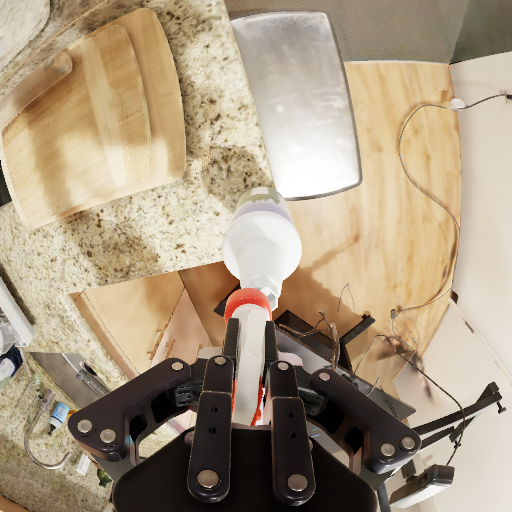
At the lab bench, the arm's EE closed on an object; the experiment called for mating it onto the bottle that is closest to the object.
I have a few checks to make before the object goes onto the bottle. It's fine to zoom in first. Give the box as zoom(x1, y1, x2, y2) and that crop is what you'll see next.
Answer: zoom(150, 250, 340, 440)
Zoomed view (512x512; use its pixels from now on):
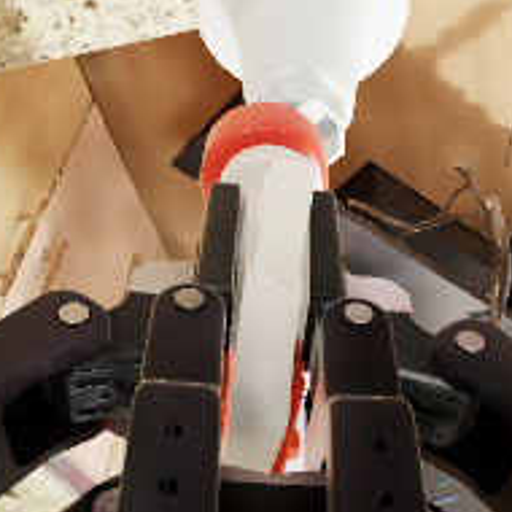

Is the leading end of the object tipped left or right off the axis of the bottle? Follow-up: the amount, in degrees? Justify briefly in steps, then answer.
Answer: Leading end at x=264, y=156
50 mm back along its center line: x=264, y=263
If it were straight, that would be at x=253, y=296
The difference has a component of 10.7 px right
At about 4.7 px/mm, that's 10.7 / 4.7 = 2.3 mm
Its back end leans asin(2.3 / 50) = 3° that way, so its leading end points left
=> left, 3°

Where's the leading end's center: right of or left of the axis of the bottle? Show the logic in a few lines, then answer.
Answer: Leading end at x=264, y=156, bottle at x=298, y=138
Gap along the axis ≈ 6.7 mm
Pushed straight on, it lands at x=265, y=142
Its miss has a component of 32.9 px left
Scale that way ≈ 3.56 px/mm
Offset = 32.9 / 3.56 = 9.2 mm
=> left

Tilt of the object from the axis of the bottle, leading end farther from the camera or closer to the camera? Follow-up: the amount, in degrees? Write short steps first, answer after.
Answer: Leading end at x=264, y=156
50 mm back along its center line: x=264, y=263
If it were straight, that would be at x=253, y=296
The difference has a component of 30.2 px closer to the camera
At about 3.03 px/mm, that's 30.2 / 3.03 = 10.0 mm
Its back end leans asin(10.0 / 50) = 12° that way, so its leading end points farther from the camera
=> farther, 12°

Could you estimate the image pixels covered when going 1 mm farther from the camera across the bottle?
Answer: 2.8

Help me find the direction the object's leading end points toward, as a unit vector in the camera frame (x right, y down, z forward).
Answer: [-0.03, -0.26, 0.97]

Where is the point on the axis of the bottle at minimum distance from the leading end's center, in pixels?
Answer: x=298, y=153
